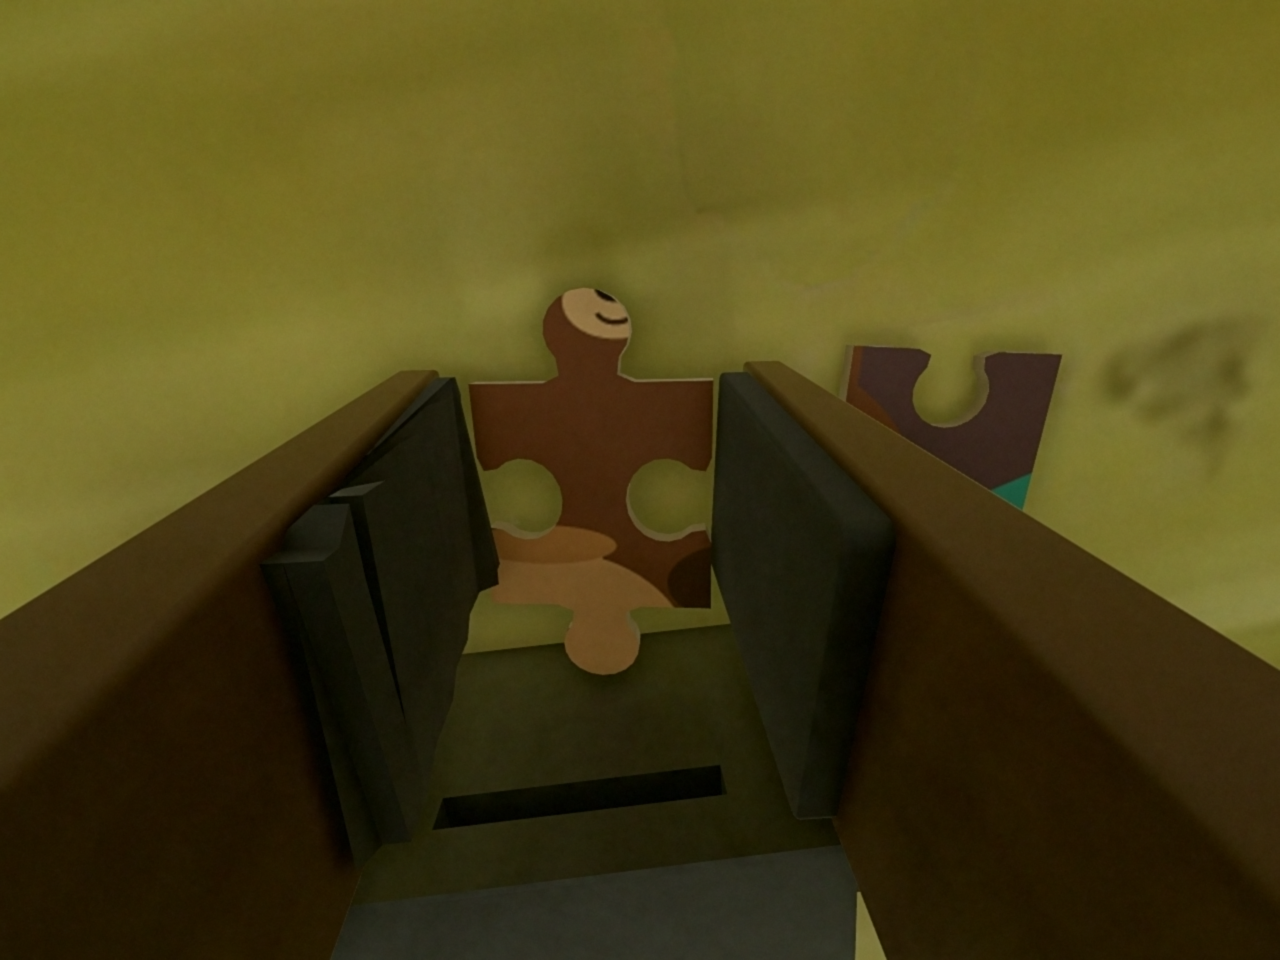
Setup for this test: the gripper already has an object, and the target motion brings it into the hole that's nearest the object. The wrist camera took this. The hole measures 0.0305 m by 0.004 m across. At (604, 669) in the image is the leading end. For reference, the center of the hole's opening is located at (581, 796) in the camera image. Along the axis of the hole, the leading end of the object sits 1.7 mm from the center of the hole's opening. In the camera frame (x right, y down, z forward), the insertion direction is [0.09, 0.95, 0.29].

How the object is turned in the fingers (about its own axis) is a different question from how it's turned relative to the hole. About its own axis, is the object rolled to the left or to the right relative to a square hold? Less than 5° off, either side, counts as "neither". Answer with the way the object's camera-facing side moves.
Left
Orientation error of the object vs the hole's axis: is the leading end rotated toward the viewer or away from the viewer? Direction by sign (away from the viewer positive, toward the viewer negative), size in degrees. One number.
-1
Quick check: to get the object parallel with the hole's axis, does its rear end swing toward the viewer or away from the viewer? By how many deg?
Toward, 1°
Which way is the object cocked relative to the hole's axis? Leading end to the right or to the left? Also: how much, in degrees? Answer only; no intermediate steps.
Left, 4°
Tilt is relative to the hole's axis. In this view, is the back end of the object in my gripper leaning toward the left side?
No
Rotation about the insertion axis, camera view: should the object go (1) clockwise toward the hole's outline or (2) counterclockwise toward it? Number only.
2
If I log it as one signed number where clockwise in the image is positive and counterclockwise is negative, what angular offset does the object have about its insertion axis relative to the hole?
9°
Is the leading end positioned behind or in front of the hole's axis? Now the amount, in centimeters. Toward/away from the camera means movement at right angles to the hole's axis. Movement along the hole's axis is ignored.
Behind, 1.88 cm
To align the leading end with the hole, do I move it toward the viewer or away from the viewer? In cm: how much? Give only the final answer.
Toward, 1.88 cm
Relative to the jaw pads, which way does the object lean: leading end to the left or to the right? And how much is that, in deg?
0°
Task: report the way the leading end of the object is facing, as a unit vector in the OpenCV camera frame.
[0.03, 0.96, 0.27]
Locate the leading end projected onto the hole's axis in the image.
(579, 783)
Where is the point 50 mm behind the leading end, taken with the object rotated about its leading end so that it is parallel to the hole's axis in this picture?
(554, 289)
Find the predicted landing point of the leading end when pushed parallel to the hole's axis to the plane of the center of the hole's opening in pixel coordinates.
(605, 679)
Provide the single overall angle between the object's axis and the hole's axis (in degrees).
4°
